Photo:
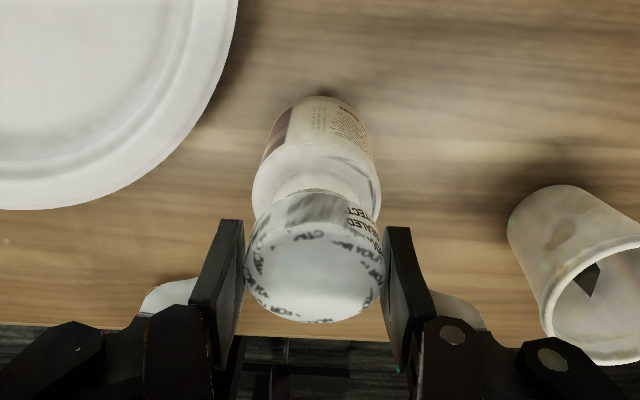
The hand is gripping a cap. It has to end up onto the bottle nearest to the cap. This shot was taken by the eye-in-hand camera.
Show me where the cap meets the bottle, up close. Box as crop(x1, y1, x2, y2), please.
crop(190, 110, 400, 320)
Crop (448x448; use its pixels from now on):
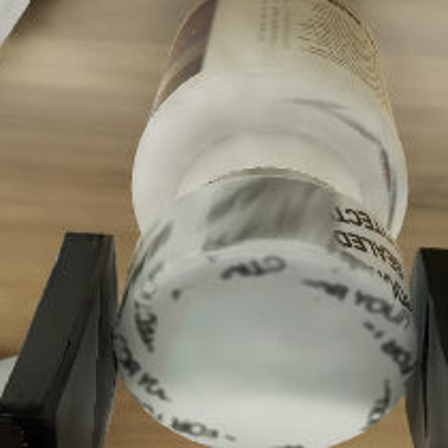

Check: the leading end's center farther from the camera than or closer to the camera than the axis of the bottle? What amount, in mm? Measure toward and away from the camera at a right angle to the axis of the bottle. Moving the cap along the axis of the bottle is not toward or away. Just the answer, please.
0.3 mm farther

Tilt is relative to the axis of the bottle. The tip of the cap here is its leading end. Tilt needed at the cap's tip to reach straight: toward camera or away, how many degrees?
Away, 9°

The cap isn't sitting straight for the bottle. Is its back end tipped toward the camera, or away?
Away

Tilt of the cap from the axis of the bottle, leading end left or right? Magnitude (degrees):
0°

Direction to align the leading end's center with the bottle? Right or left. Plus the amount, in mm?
0.2 mm left

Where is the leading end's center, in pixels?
(267, 278)

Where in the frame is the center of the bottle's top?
(267, 262)

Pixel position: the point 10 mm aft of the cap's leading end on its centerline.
(265, 328)

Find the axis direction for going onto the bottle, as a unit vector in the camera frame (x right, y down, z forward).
[0.01, -0.46, 0.89]

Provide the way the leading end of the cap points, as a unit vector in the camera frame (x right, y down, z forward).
[0.02, -0.59, 0.80]

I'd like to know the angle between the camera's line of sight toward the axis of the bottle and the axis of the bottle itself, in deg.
32

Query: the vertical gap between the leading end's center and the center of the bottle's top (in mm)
4.1

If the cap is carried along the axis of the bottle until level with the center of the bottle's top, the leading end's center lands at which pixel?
(268, 263)

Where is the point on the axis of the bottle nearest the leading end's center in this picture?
(266, 277)
